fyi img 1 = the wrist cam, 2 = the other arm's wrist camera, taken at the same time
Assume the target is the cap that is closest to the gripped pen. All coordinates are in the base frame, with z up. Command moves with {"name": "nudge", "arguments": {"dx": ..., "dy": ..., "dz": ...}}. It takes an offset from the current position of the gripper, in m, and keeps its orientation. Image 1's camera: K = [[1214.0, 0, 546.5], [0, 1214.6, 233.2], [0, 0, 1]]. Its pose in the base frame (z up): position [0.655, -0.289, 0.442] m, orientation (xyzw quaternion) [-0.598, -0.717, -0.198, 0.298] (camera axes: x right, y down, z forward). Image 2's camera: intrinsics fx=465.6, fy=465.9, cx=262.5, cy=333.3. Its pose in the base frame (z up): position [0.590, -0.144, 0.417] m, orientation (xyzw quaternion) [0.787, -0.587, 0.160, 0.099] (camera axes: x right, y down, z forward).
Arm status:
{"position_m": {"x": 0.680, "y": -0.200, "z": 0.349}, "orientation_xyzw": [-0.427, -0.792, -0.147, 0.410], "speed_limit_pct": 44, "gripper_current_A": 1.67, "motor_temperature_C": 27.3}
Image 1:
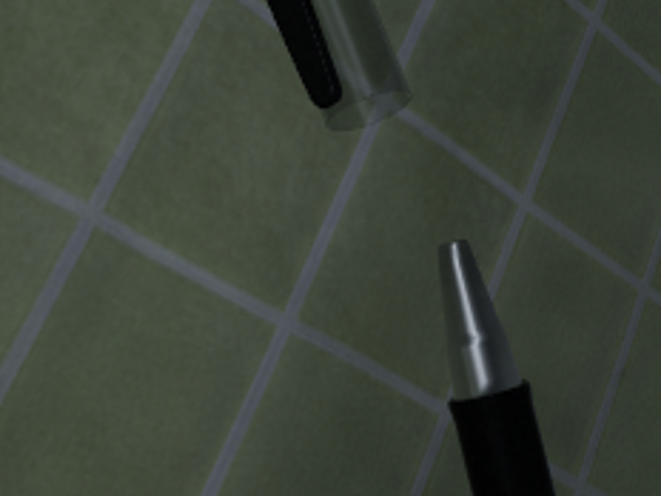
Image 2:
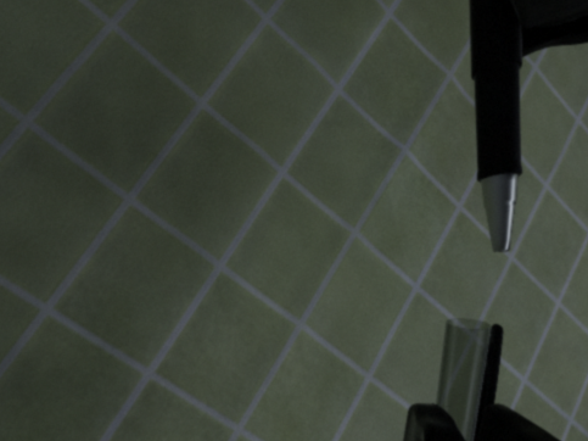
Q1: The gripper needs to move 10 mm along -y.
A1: {"name": "nudge", "arguments": {"dx": 0.000, "dy": -0.010, "dz": 0.000}}
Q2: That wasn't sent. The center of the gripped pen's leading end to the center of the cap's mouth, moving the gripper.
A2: {"name": "nudge", "arguments": {"dx": -0.014, "dy": -0.005, "dz": -0.010}}
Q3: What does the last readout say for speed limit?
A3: 44%
